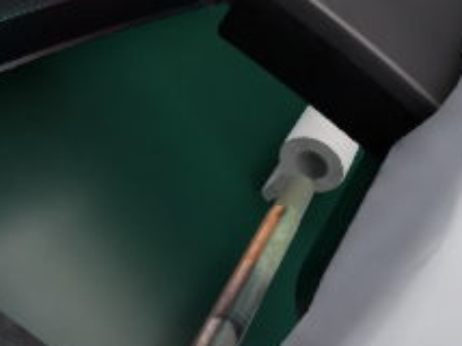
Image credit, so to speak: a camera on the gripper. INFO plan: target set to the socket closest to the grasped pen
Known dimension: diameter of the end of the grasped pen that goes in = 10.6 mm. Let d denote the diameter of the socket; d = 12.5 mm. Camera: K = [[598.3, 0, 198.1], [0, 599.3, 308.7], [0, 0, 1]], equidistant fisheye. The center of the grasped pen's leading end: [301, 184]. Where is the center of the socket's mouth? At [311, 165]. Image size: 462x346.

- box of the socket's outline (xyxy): [295, 150, 327, 178]
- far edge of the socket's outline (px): [304, 176]
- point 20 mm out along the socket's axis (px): [291, 199]
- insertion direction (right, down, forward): [0.45, -0.74, 0.50]
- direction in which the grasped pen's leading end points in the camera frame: [0.43, -0.72, 0.54]
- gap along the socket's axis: 18.4 mm
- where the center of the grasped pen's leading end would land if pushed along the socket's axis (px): [319, 152]
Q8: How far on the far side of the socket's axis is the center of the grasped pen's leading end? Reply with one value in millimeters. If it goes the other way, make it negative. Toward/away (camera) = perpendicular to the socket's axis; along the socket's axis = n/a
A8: -7.2
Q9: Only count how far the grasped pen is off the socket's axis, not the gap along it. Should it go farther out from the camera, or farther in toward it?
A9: Farther out from the camera, 7.2 mm.
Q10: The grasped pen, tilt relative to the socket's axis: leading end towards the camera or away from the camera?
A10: away
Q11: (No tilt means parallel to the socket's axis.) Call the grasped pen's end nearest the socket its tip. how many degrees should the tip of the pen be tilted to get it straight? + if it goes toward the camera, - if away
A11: +2.7°
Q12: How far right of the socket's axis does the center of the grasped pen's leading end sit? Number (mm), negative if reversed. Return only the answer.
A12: 0.4
